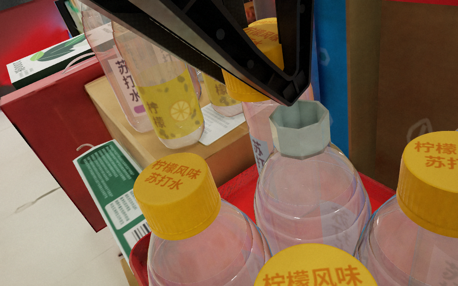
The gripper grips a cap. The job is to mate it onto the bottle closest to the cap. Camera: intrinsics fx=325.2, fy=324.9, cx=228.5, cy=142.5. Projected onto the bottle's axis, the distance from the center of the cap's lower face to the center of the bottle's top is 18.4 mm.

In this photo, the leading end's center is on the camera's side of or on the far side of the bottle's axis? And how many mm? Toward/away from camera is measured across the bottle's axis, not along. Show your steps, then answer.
Leading end at (263, 81), bottle at (298, 114)
Gap along the axis ≈ 18.4 mm
Pushed straight on, it lands at (270, 118)
Its miss has a component of 0.3 px away from the camera
Scale that way ≈ 1.21 px/mm
Offset = 0.3 / 1.21 = 0.2 mm
So: far side, 0.2 mm
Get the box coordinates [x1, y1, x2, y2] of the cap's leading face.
[226, 63, 302, 102]
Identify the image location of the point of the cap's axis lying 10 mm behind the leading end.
(258, 59)
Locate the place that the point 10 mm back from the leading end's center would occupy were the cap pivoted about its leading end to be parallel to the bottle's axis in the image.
(259, 58)
